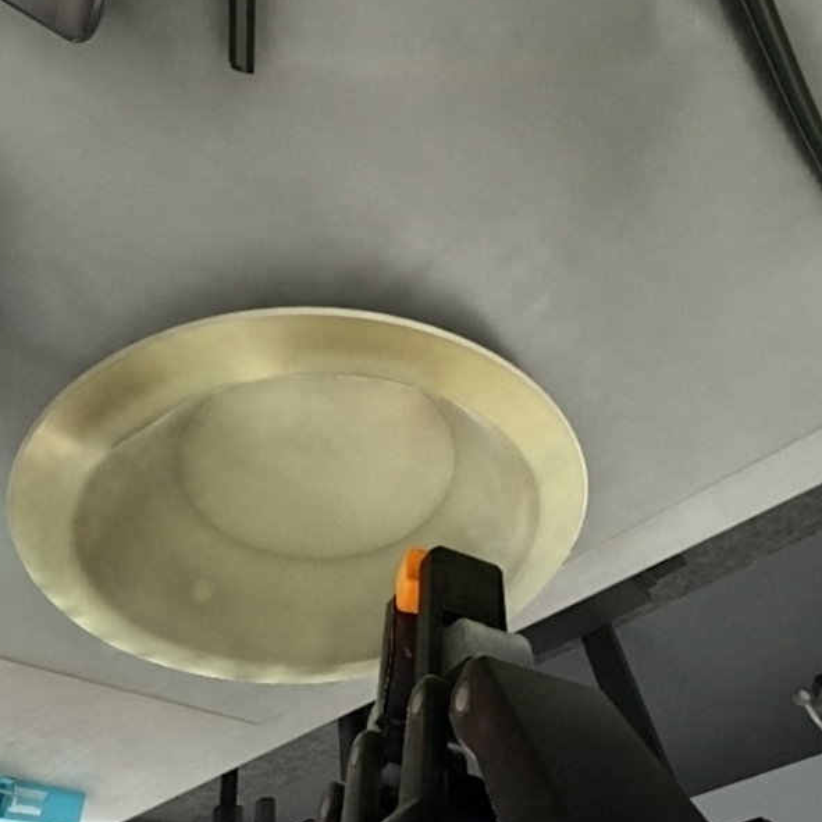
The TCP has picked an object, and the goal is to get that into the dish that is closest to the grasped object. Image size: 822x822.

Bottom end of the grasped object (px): (436, 565)
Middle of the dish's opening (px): (329, 559)
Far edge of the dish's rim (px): (353, 661)
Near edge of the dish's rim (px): (287, 375)
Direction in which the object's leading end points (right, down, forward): [-0.13, -0.76, 0.63]
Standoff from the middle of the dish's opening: 12.7 mm
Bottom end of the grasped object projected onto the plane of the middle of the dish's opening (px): (429, 530)
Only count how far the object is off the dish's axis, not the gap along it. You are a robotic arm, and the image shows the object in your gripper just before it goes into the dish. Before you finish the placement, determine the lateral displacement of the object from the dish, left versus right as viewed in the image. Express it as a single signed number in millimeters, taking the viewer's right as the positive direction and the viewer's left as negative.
+30.0 mm
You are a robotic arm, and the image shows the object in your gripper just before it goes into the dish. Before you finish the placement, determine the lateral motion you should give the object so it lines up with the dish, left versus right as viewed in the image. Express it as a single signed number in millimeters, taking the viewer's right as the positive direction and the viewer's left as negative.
-30.0 mm
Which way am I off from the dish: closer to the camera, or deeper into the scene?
Closer to the camera.
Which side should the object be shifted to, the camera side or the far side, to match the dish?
The far side, 7.4 mm.
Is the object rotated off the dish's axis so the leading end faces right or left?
Right
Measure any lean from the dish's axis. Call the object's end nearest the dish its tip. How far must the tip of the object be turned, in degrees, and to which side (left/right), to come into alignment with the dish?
2.5 degrees, left
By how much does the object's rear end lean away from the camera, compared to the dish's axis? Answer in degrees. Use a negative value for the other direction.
1.5
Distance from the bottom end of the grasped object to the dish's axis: 30.9 mm
